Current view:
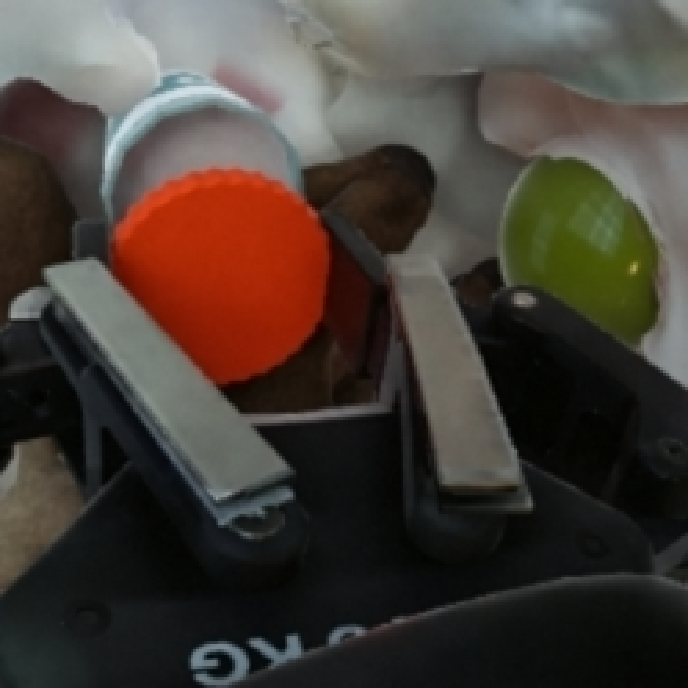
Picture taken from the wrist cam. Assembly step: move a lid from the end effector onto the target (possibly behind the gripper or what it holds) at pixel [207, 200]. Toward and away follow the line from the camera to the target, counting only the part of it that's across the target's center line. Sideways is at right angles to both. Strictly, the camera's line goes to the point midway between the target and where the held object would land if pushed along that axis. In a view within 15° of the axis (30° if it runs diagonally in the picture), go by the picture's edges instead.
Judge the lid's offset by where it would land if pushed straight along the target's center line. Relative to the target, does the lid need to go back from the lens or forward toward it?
Forward toward the lens, 15.7 mm.
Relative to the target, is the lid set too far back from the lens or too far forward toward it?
Too far back from the lens, 15.7 mm.
